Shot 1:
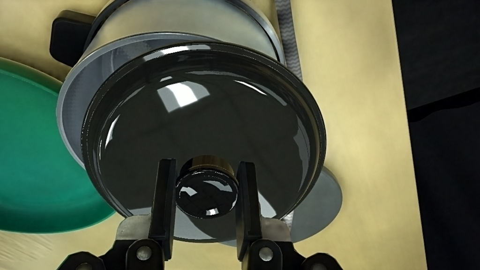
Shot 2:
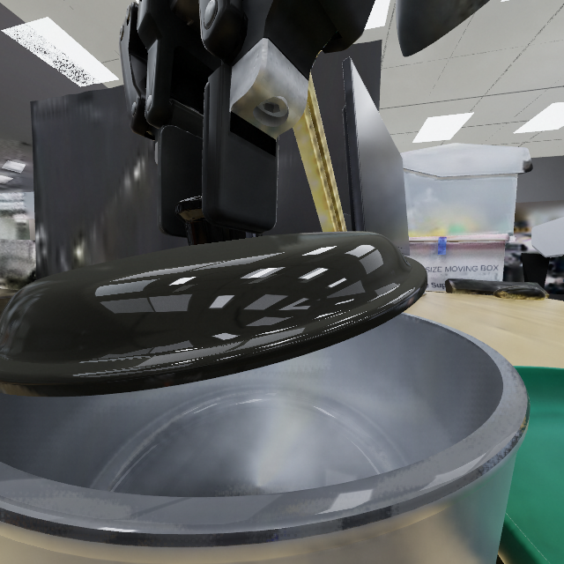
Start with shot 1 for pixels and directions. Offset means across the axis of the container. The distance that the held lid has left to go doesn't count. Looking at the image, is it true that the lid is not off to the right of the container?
No
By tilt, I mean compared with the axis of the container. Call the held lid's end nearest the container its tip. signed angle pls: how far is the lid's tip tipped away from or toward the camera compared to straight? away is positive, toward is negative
+11.6°
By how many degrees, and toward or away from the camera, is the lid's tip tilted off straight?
11.6 degrees, away from the camera.
